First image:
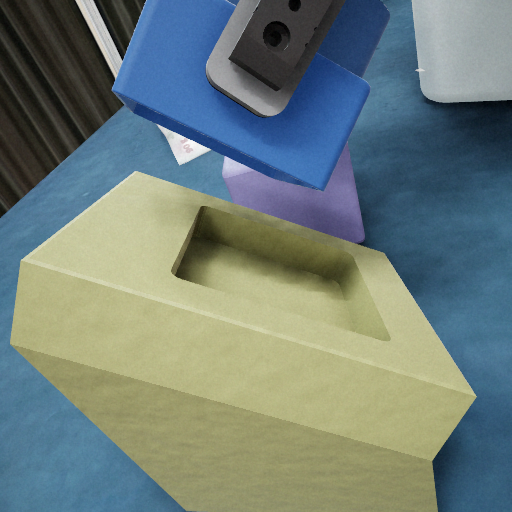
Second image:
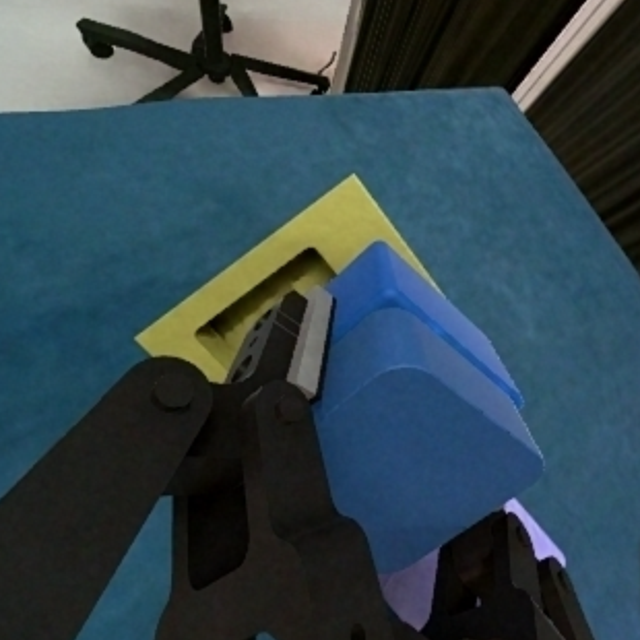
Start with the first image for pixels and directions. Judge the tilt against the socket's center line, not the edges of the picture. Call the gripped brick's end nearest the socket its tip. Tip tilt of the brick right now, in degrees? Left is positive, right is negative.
+5°

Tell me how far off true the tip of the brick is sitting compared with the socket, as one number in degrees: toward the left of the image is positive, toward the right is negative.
5°

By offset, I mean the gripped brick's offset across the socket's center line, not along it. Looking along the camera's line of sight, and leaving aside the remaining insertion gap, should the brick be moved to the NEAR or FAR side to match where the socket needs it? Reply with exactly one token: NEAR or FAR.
NEAR

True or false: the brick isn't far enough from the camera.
False

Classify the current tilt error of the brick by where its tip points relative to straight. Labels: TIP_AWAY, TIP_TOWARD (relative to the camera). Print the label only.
TIP_TOWARD

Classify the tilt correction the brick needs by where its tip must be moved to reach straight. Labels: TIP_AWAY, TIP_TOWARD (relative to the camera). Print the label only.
TIP_AWAY

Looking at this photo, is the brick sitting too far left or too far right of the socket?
It's sitting too far left.

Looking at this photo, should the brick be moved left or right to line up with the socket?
It should be moved right.
